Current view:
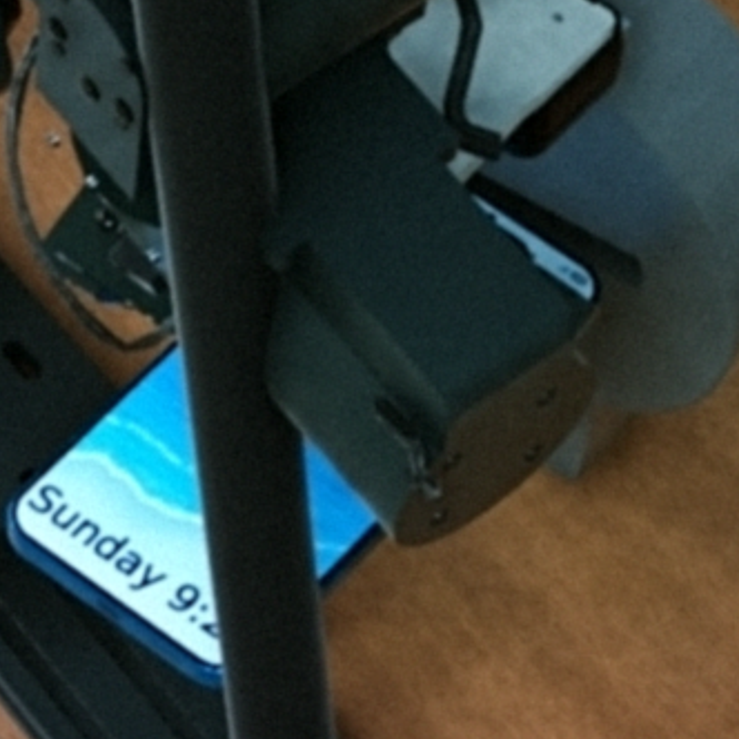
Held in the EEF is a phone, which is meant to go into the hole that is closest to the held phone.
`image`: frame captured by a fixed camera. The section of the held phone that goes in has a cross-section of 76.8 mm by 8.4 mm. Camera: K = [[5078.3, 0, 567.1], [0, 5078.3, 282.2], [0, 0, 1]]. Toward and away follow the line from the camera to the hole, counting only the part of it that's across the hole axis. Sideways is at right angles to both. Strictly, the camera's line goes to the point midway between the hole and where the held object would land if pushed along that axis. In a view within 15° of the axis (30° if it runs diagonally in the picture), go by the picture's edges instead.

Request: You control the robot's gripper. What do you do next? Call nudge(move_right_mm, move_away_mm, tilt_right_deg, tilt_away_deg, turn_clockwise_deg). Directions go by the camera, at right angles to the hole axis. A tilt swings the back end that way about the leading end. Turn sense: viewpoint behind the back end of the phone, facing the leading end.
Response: nudge(0.9, -2.1, 1, 0, -8)
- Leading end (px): (505,215)
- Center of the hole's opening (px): (517,208)
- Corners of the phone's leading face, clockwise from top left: (411,141), (602,272), (600,290), (410,160)
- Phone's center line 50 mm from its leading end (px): (384,333)
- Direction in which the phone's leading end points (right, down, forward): [0.62, -0.61, 0.50]
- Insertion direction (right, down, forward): [0.60, -0.63, 0.50]
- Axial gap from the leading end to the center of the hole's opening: 0.28 cm
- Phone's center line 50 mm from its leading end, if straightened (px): (387,336)
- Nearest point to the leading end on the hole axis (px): (510,215)
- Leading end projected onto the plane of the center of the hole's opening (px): (512,208)
